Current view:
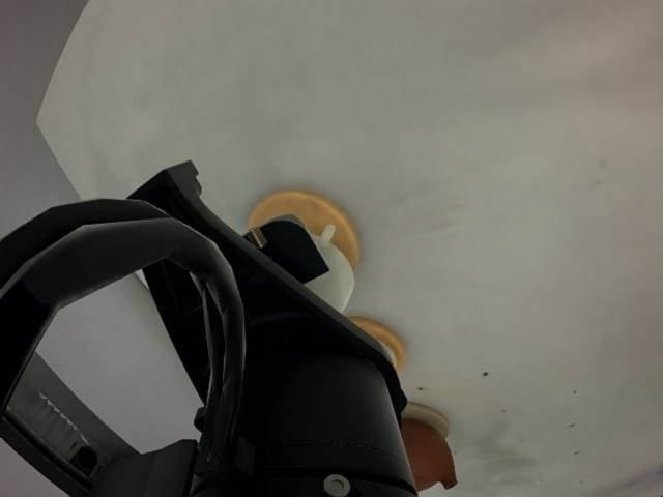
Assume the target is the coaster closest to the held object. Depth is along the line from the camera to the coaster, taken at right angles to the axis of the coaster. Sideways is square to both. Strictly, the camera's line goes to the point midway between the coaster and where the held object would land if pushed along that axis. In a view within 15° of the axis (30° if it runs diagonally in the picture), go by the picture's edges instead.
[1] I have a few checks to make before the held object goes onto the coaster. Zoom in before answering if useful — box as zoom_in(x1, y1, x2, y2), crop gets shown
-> zoom_in(170, 140, 440, 410)
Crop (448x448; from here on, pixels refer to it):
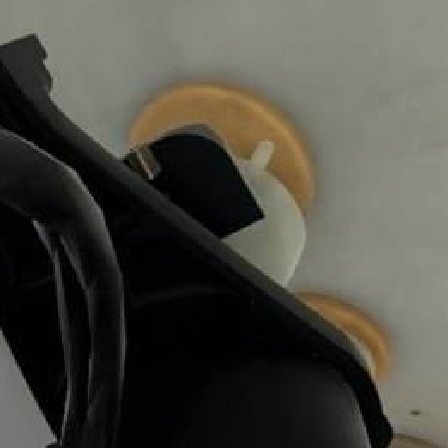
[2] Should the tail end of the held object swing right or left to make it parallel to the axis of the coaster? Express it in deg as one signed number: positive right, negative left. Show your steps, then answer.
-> Leading end at (228, 221)
10 mm back along its center line: (218, 238)
If it were straight, that would be at (218, 239)
The difference has a component of 0.4 px left
At about 2.99 px/mm, that's 0.4 / 2.99 = 0.1 mm
Its tail end leans asin(0.1 / 10) = 1° that way, so its leading end points right
Answer: 1
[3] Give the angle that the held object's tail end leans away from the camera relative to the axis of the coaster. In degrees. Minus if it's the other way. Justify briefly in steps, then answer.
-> If it were straight, the held object would be seen about 43° from end-on
It's seen about 41° from end-on
Its tail end leans 43 - 41 = 2° toward the camera, so its leading end points away from the camera
Answer: -2
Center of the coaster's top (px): (213, 178)
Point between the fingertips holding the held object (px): (215, 236)
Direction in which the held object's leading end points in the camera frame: [0.28, -0.51, 0.82]
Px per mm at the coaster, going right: 2.7
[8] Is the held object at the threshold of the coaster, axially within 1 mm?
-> No
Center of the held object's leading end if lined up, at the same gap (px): (196, 204)
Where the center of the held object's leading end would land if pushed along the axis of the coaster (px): (243, 194)
